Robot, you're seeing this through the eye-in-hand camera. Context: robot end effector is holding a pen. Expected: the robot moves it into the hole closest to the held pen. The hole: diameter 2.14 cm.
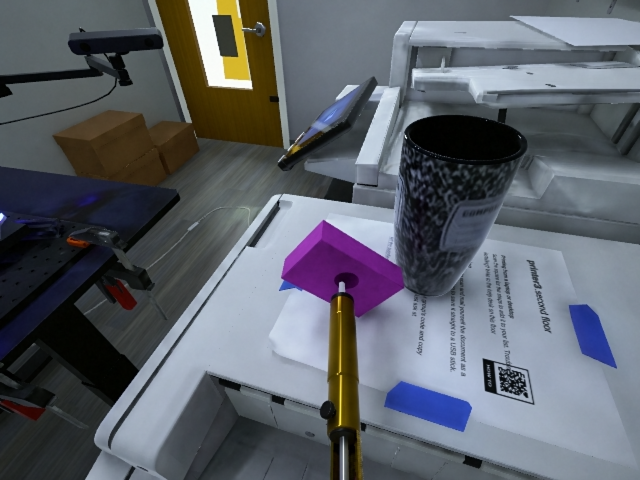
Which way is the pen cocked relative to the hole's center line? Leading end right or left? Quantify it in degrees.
left, 1 degree
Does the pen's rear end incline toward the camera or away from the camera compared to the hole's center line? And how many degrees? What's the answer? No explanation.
toward, 9 degrees
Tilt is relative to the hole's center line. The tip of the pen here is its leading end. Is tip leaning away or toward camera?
away
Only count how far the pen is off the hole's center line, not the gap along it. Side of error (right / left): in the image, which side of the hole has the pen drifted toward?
Left
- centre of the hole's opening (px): [346, 280]
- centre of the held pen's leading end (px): [341, 283]
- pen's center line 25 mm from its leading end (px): [342, 304]
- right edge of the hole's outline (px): [359, 281]
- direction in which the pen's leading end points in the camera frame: [0.05, -0.54, 0.84]
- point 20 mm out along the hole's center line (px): [346, 299]
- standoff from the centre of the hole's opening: 3.1 mm
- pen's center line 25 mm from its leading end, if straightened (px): [341, 308]
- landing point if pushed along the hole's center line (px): [341, 281]
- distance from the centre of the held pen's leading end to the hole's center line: 4.0 mm
